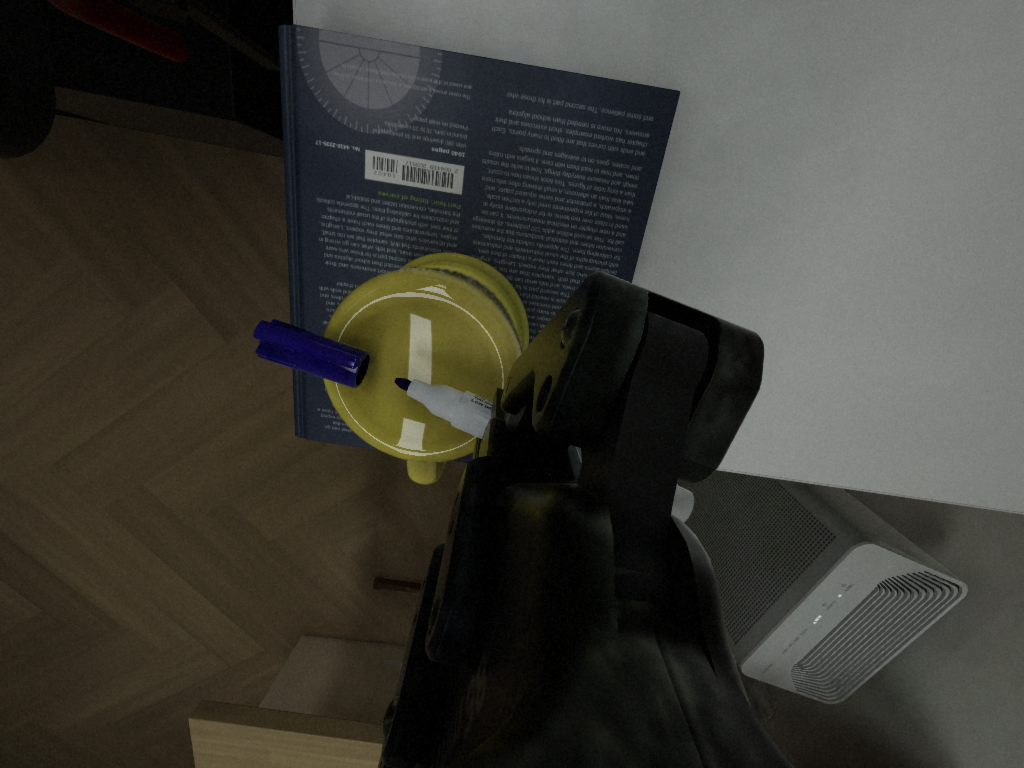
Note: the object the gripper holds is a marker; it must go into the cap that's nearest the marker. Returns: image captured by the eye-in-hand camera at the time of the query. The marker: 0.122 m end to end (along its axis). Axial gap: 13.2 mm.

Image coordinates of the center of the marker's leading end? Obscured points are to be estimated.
(394, 379)
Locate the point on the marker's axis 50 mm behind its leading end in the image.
(509, 430)
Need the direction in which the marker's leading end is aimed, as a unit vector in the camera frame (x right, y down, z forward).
[-0.92, -0.39, 0.08]
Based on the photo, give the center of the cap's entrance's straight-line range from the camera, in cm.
16.8 cm
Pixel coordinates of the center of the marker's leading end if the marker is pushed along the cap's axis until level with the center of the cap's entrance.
(362, 368)
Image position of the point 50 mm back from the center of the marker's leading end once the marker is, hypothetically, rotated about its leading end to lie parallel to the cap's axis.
(512, 418)
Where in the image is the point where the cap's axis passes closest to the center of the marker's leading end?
(394, 381)
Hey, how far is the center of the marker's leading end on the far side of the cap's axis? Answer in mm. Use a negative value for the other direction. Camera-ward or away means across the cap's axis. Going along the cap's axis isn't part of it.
-1.6
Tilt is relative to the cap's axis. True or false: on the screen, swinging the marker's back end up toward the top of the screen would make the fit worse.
False
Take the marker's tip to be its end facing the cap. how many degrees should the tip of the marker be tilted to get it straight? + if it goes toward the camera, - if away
+11°
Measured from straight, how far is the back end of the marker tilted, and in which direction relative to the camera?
11°, toward the camera
